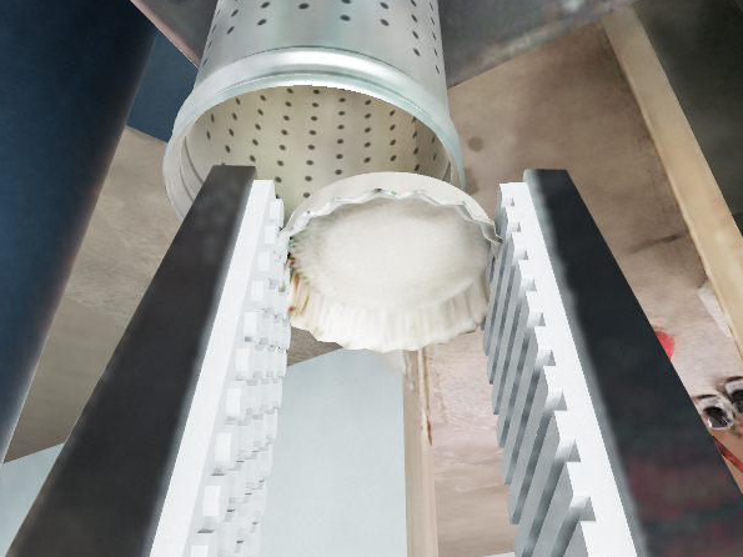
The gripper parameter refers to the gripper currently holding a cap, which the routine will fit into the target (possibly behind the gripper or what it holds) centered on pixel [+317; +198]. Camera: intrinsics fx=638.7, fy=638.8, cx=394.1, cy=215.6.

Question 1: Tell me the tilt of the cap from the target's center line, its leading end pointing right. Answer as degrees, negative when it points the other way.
1

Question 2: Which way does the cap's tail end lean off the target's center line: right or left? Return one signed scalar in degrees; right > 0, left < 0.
-1

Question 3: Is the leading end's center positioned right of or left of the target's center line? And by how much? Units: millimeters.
9.1 mm right

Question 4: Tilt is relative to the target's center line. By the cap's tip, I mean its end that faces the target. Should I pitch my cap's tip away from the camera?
No.

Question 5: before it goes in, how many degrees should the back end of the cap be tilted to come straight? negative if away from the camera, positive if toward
-4°

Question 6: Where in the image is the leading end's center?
[388, 244]

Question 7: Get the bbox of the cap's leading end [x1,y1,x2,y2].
[283, 166, 494, 306]

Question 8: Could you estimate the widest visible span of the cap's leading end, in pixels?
211

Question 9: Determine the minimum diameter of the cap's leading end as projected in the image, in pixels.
140

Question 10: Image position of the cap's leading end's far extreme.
[382, 306]

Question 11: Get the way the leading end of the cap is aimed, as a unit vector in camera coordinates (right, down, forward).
[-0.01, -0.72, 0.69]

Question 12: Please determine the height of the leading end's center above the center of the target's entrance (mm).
7.4

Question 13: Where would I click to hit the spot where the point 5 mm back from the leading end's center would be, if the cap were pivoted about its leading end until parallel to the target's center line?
[389, 279]
